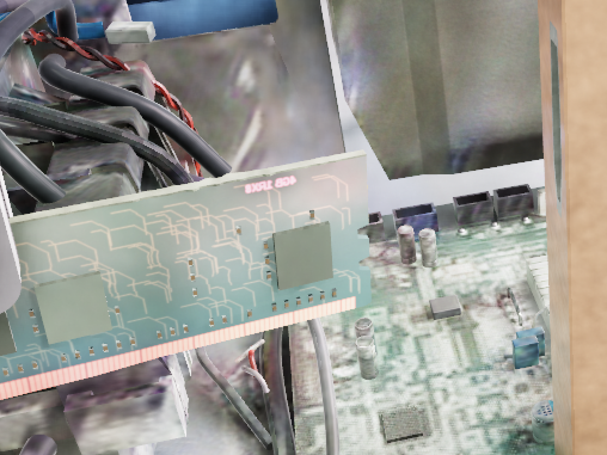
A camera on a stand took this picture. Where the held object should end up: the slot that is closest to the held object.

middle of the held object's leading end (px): [367, 230]
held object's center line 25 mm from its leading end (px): [220, 263]
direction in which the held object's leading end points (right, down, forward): [0.91, -0.19, 0.37]
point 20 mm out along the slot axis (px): [447, 144]
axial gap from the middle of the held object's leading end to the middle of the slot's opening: 36.3 mm
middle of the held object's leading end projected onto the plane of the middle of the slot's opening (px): [571, 193]
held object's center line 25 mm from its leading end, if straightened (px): [220, 257]
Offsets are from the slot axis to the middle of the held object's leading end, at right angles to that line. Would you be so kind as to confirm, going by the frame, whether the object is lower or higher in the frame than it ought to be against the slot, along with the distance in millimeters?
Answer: Lower, 12.4 mm
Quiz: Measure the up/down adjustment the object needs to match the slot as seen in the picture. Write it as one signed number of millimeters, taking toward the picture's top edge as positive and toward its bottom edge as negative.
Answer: +12.4 mm
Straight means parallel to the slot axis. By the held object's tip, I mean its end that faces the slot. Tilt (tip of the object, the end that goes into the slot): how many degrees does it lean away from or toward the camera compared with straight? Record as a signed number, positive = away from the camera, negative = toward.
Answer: 14.3°
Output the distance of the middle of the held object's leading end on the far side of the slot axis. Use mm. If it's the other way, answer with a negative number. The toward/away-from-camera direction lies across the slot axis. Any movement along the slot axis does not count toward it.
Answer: -2.5
